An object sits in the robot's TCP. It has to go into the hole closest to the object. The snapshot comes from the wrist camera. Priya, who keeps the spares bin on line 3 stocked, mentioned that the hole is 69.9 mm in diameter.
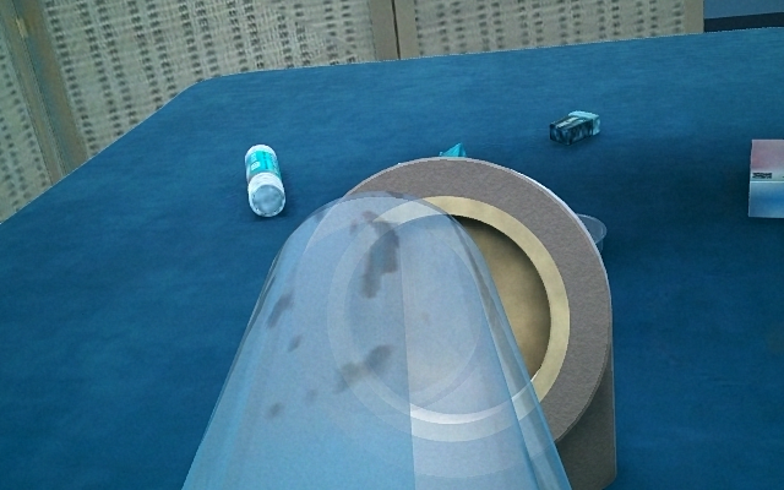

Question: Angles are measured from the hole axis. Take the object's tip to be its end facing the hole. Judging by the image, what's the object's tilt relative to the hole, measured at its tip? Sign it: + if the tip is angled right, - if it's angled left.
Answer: -14°
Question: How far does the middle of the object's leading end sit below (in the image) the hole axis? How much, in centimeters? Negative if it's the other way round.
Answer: -1.00
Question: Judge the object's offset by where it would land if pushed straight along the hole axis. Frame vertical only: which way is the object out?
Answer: Toward the top
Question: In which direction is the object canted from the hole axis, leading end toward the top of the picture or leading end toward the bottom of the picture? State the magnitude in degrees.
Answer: up, 14°
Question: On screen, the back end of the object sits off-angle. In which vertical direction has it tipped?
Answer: Down
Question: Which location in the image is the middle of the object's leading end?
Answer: (379, 298)
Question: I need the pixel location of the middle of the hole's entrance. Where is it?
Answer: (444, 319)
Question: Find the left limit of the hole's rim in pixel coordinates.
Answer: (343, 316)
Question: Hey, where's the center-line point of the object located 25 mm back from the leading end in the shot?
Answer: (379, 330)
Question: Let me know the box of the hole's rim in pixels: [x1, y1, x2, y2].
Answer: [343, 214, 550, 423]
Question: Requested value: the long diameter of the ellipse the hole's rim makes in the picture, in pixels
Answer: 212 px
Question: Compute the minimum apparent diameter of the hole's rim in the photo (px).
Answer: 204 px
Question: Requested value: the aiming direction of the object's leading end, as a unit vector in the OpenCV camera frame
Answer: [-0.01, -0.28, 0.96]
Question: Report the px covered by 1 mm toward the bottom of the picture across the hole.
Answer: 3.0
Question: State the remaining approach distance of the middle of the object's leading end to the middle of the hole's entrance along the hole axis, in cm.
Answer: Hard to tell when looking along the axis: probably 1.40 to 4.40 cm. A side view would settle it.
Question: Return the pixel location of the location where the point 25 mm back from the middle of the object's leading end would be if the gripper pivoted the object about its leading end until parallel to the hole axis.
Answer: (356, 307)
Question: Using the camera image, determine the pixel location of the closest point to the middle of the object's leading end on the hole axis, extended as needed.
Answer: (423, 333)
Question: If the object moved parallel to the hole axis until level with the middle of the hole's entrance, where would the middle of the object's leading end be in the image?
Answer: (404, 288)
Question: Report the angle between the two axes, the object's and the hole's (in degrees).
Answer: 20°
